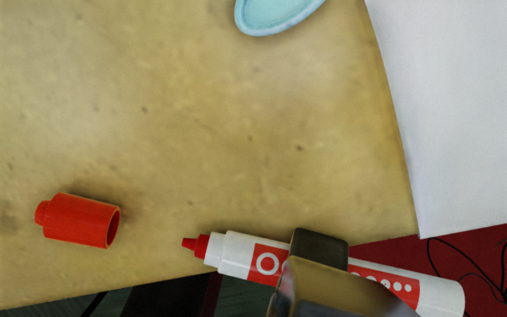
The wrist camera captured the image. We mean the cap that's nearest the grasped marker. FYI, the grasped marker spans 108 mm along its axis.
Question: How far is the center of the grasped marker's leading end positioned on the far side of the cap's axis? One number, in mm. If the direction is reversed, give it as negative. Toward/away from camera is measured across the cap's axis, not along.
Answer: +2
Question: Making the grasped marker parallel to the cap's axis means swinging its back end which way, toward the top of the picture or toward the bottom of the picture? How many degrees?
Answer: 1 degree up
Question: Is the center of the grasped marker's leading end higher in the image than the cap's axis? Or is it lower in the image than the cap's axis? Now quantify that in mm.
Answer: 0 mm
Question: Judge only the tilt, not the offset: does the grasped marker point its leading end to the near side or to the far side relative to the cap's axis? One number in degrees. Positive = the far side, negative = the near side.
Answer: 0
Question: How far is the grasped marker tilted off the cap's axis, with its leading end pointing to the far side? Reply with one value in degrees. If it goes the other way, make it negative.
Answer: 0
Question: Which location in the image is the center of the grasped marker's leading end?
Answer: (182, 241)
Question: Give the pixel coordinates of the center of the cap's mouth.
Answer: (113, 227)
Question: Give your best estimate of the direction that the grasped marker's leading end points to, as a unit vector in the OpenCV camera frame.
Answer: [-0.97, -0.23, -0.01]
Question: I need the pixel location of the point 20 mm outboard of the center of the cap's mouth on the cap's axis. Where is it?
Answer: (164, 238)
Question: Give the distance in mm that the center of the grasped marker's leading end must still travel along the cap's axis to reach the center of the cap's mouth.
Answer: 27 mm
